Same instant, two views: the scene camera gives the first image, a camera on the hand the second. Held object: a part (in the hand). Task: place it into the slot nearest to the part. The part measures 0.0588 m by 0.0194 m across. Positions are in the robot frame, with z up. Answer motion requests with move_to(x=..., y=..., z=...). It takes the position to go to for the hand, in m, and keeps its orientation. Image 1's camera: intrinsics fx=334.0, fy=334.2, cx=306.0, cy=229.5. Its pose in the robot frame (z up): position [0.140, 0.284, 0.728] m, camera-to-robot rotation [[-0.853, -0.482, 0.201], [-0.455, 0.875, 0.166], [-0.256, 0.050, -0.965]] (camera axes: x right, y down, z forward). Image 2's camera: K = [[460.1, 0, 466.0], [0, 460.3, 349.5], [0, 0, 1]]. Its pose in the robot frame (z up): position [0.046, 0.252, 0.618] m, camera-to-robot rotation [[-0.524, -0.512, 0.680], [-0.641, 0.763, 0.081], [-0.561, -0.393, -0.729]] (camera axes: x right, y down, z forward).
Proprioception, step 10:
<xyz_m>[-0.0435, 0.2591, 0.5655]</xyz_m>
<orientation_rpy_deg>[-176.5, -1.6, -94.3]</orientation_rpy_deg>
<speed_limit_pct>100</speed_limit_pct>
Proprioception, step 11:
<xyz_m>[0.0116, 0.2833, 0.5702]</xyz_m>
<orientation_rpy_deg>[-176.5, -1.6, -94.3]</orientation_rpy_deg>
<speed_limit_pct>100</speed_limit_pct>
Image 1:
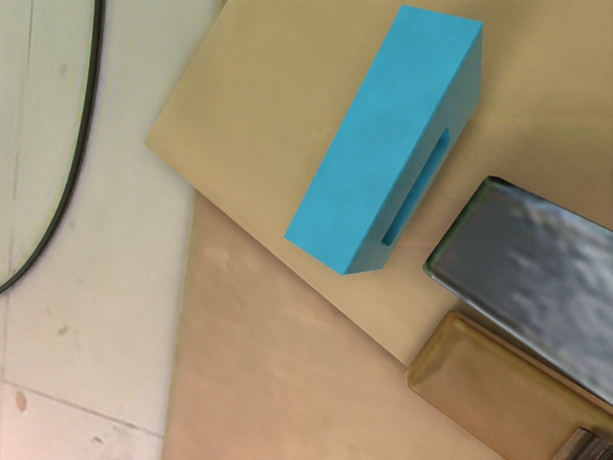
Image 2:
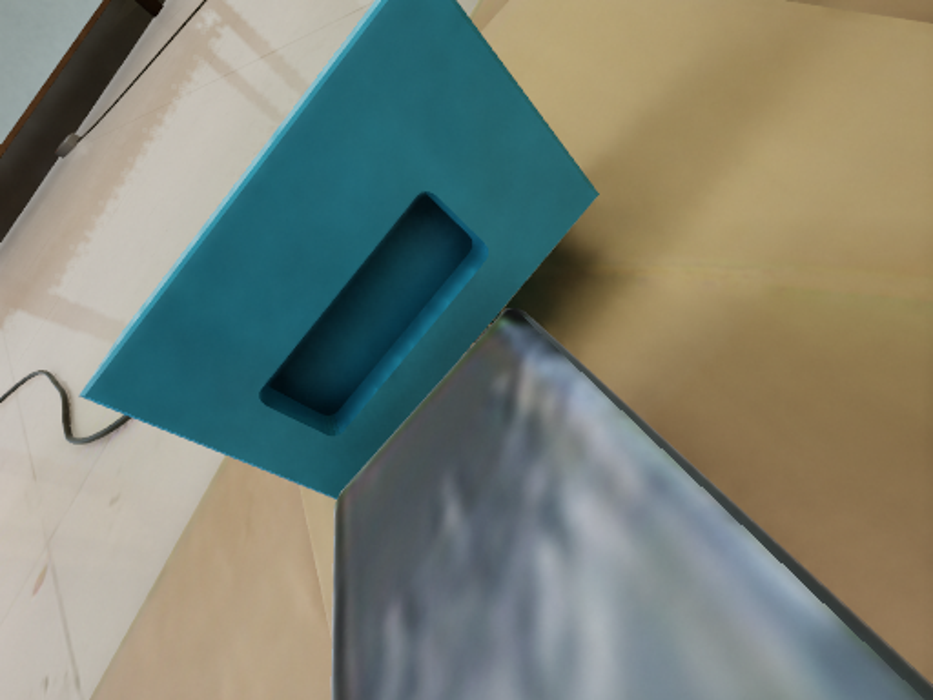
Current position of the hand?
[0.0116, 0.2833, 0.5702]
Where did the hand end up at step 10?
[-0.0435, 0.2591, 0.5655]
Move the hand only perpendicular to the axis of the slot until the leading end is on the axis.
move_to(x=0.0159, y=0.2779, z=0.5878)
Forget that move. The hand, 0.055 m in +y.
move_to(x=0.0116, y=0.3383, z=0.5702)
